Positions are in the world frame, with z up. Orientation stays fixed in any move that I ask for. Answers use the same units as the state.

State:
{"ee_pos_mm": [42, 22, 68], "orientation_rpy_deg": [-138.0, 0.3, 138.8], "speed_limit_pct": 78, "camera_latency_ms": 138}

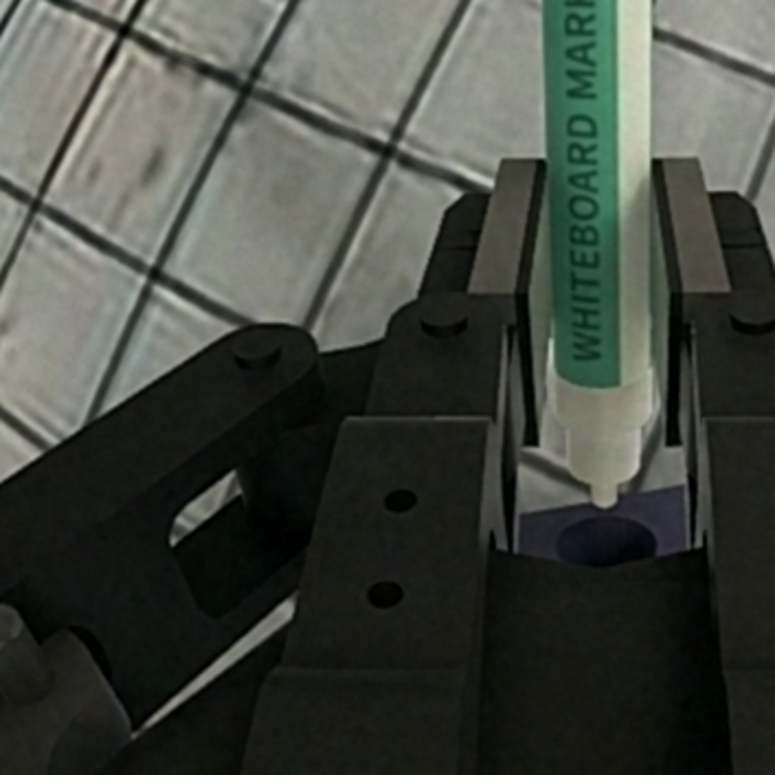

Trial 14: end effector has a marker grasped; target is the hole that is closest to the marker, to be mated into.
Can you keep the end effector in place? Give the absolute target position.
[42, 22, 68]
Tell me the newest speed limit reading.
78%
